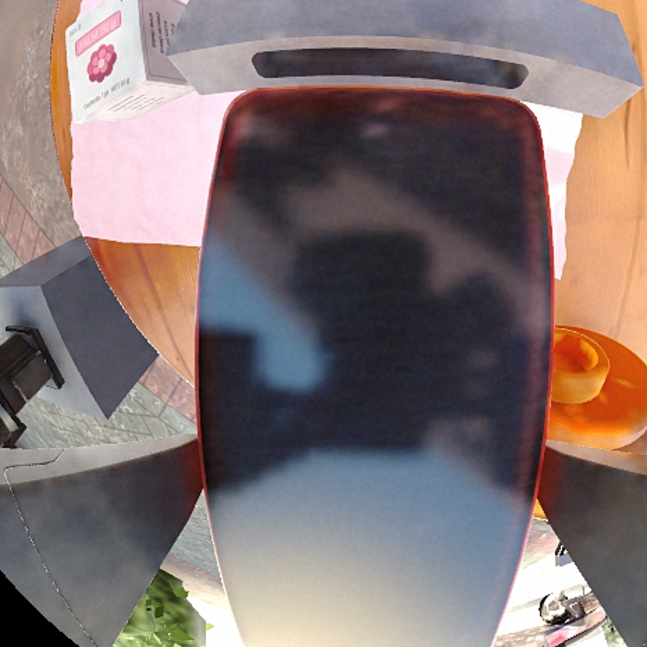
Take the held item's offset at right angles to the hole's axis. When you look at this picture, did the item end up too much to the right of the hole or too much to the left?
left
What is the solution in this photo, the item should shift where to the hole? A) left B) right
B
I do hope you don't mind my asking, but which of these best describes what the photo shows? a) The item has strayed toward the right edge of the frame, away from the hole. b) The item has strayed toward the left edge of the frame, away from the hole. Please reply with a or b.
b
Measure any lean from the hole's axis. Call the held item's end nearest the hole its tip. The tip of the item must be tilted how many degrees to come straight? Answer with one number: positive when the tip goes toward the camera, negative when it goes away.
+3°
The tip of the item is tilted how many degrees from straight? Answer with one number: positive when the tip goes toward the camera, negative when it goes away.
-3°
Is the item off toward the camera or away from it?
toward
